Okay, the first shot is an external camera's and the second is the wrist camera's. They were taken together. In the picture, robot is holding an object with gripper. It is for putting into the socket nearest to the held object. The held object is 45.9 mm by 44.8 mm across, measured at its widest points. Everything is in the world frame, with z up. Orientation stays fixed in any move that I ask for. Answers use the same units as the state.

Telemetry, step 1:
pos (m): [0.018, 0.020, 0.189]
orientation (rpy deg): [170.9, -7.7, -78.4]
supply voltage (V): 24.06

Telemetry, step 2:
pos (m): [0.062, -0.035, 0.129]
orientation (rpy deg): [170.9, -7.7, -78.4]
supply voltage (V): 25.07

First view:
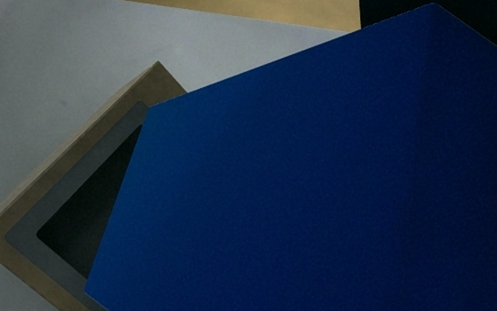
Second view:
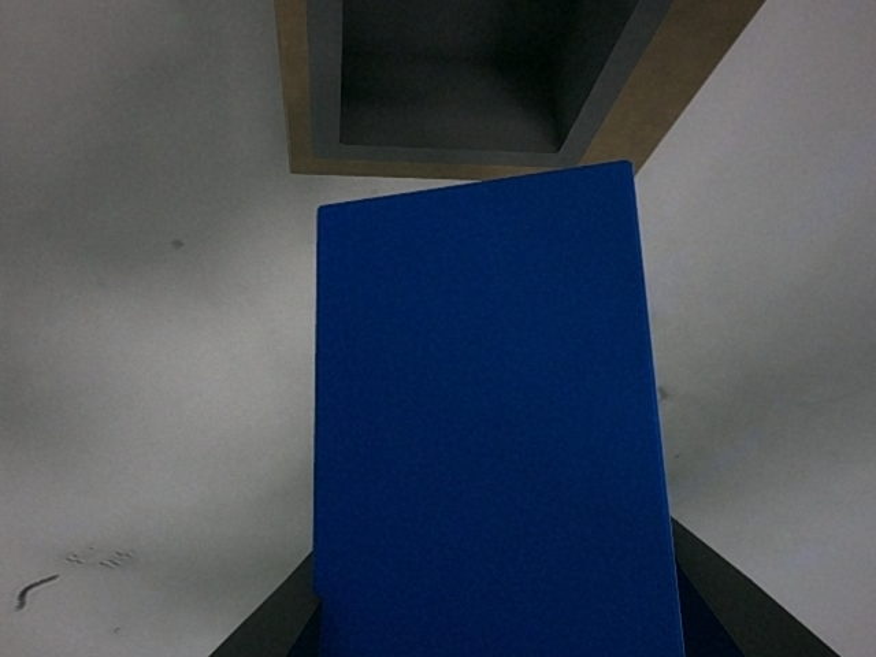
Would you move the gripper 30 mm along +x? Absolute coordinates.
[0.092, -0.035, 0.129]
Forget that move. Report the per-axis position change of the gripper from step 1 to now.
[0.044, -0.055, -0.060]
